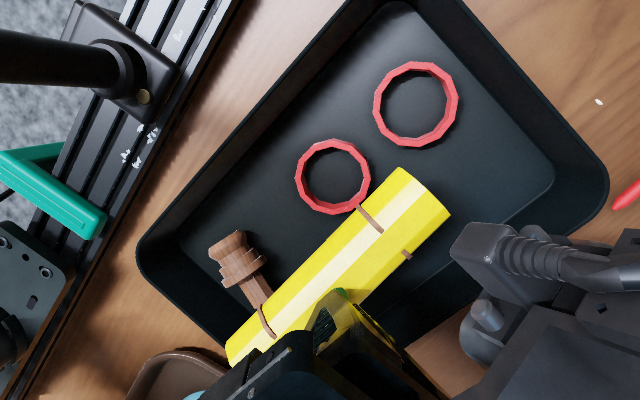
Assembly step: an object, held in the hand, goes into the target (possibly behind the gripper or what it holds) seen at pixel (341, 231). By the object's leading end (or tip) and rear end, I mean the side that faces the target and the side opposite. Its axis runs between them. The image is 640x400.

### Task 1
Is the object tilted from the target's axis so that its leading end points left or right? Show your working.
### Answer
Leading end at x=333, y=279
10 mm back along its center line: x=335, y=286
If it were straight, that would be at x=332, y=287
The difference has a component of 3.6 px right
At about 1.72 px/mm, that's 3.6 / 1.72 = 2.1 mm
Its rear end leans asin(2.1 / 10) = 12° that way, so its leading end points left
=> Left

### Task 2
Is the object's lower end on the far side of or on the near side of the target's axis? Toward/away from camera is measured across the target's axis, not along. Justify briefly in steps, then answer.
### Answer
Leading end at x=333, y=279, target at x=341, y=231
Gap along the axis ≈ 19.0 mm
Pushed straight in, it lands at x=336, y=264
Its miss has a component of 33.6 px to the far side
Scale that way ≈ 1.4 px/mm
Offset = 33.6 / 1.4 = 24.0 mm
=> Far side

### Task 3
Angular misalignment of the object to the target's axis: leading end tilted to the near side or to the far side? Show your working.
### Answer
Leading end at x=333, y=279
10 mm back along its center line: x=335, y=286
If it were straight, that would be at x=332, y=287
The difference has a component of 1.3 px to the near side
At about 1.5 px/mm, that's 1.3 / 1.5 = 0.9 mm
Its rear end leans asin(0.9 / 10) = 5° that way, so its leading end points to the far side
=> Far side
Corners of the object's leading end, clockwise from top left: x=396, y=164, x=446, y=215, x=278, y=379, x=224, y=340
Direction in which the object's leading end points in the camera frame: [-0.09, -0.24, 0.97]
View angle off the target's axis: 22 deg
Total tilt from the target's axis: 13 deg
